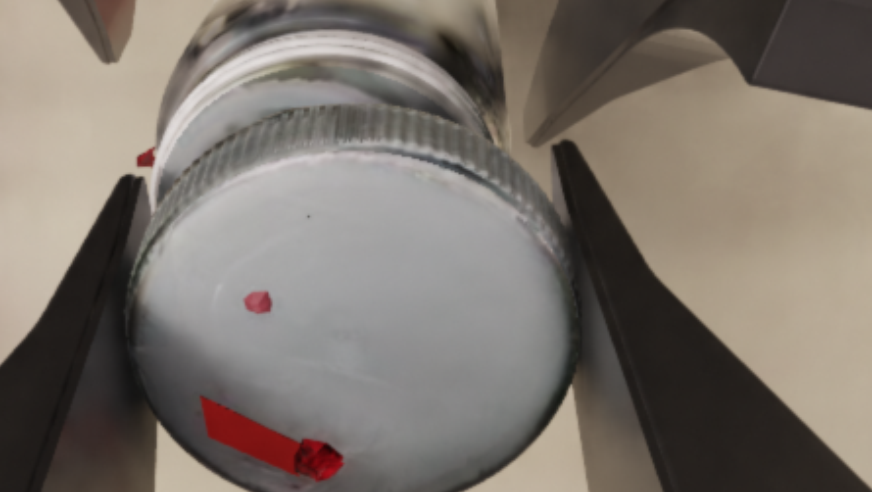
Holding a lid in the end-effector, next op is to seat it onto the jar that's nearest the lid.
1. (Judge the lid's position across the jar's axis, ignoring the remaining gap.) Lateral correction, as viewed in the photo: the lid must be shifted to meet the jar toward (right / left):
Left
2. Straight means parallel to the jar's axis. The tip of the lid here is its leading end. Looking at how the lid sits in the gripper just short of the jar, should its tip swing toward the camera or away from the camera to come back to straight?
Its tip should swing 2° away from the camera.
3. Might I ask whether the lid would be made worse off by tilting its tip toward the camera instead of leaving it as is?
Yes
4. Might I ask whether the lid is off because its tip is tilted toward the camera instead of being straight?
Yes
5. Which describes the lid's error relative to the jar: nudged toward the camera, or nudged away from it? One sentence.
It's nudged away from the camera.
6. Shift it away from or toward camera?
Toward
